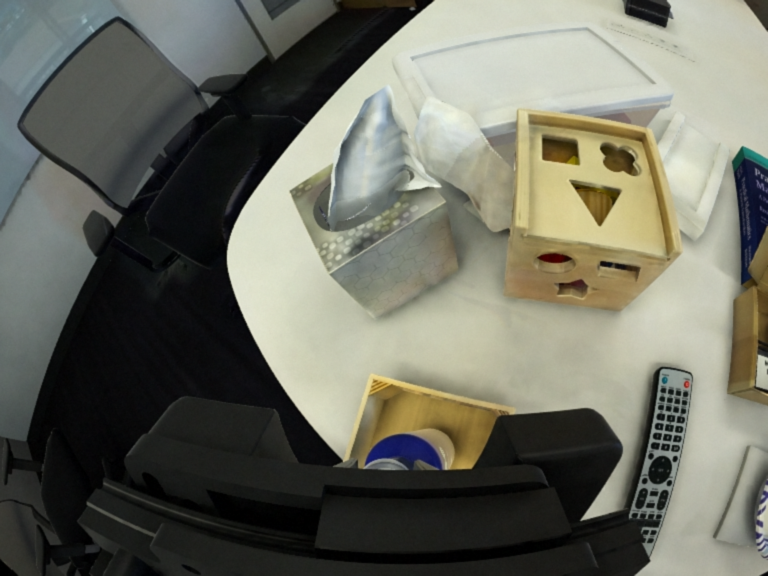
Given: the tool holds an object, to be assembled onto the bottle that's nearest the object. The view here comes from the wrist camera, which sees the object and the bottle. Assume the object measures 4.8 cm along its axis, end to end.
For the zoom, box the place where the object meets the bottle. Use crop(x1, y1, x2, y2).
crop(350, 430, 450, 530)
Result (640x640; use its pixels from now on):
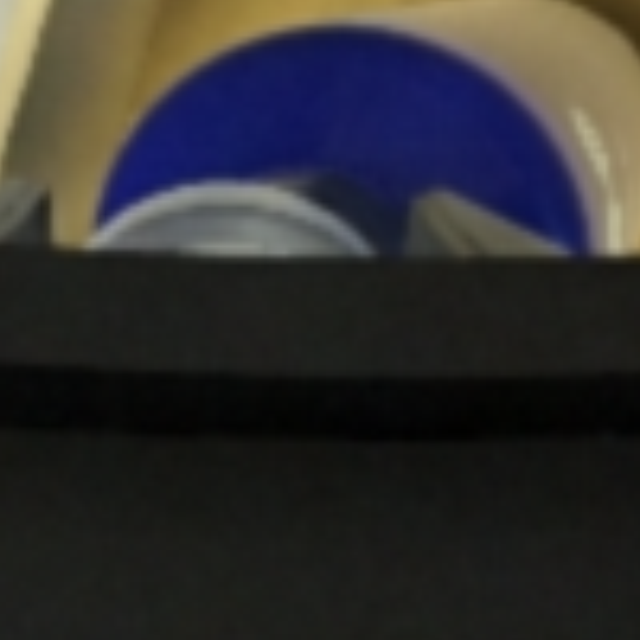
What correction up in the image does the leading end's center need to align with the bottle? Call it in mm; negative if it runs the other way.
+0.6
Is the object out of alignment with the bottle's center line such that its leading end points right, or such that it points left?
left
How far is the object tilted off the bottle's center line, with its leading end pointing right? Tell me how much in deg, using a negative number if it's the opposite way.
-14.9
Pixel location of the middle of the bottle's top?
(276, 312)
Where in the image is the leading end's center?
(226, 353)
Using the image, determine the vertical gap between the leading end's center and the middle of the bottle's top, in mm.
17.6 mm
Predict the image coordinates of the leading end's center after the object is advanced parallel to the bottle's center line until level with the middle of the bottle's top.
(278, 318)
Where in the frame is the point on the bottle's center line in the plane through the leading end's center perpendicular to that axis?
(225, 346)
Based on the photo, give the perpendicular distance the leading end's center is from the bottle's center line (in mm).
0.6 mm
